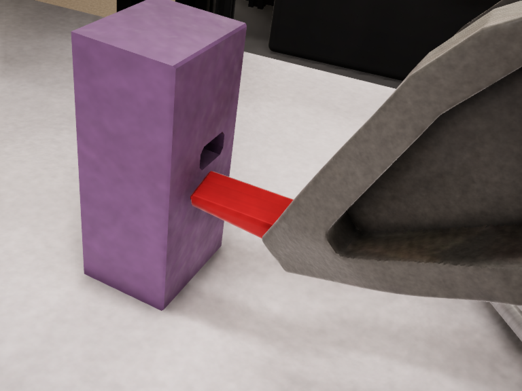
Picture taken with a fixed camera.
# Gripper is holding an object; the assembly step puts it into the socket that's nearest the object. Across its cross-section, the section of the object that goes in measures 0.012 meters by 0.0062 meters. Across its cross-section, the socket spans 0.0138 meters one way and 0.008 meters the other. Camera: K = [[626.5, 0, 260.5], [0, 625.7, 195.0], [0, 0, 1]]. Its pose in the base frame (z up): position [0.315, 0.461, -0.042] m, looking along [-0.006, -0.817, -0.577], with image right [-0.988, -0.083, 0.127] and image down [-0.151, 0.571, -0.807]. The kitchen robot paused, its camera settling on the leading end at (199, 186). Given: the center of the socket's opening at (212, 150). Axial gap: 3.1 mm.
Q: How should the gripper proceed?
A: Roll the object 17.3° clockwise, as seen from its back end. Move the object 10.8 mm up in the image and 6.7 mm away from the camera. Then push it straight in.
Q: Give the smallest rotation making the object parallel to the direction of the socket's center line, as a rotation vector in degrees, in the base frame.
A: [0, 0, 1]
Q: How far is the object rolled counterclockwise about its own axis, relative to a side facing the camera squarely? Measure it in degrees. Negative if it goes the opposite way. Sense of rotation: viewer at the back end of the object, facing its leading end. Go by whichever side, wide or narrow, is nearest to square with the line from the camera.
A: -33.7
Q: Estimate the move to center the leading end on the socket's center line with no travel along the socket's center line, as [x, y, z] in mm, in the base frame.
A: [-4.3, -11.0, 4.6]
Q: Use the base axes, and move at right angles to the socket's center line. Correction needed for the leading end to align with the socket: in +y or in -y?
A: -y
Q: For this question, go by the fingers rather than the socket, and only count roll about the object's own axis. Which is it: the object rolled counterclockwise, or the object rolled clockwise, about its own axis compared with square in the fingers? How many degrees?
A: Counterclockwise, 24.1°
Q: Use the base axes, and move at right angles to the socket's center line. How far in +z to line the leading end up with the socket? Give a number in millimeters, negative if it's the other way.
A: +4.6
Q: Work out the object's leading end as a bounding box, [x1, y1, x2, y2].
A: [187, 169, 210, 203]
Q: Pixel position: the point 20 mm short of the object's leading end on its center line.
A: (263, 213)
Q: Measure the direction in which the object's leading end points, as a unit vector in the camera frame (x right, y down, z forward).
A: [-0.88, -0.36, 0.30]
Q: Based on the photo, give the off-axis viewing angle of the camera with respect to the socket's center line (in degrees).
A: 67.3°
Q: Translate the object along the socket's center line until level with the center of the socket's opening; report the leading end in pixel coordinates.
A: (189, 182)
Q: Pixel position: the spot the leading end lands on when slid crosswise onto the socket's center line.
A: (221, 154)
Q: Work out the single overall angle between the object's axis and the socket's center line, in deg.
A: 0.8°
